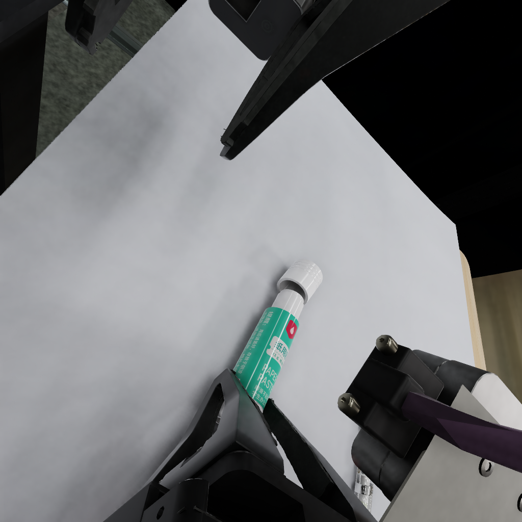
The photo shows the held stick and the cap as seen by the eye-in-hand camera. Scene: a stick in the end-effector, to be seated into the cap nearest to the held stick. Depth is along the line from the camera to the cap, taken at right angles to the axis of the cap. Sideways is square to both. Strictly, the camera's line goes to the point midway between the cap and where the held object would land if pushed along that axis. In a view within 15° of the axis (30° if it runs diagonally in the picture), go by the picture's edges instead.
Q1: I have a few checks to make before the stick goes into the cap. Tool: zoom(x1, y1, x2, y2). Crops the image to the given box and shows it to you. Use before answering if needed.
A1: zoom(180, 220, 330, 370)
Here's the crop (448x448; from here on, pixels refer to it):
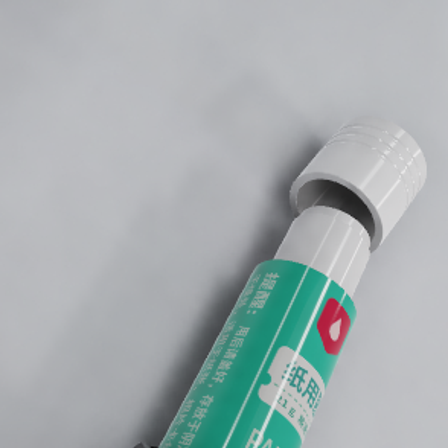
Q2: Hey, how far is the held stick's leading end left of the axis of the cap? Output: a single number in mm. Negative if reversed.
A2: -2.3
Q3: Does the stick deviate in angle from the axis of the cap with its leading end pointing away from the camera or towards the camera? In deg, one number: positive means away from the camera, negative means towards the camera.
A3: -5
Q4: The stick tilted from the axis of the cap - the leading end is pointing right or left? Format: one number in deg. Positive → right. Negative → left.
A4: -10
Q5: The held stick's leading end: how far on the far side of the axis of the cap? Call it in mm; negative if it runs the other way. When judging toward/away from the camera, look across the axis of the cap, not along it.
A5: 0.4
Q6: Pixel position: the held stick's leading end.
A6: [334, 231]
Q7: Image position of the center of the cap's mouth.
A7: [334, 215]
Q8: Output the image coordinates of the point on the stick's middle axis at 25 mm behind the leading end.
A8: [293, 317]
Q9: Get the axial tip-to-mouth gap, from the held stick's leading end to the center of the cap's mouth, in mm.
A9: 3.5
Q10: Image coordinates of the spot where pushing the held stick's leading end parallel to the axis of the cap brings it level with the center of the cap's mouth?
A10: [341, 222]
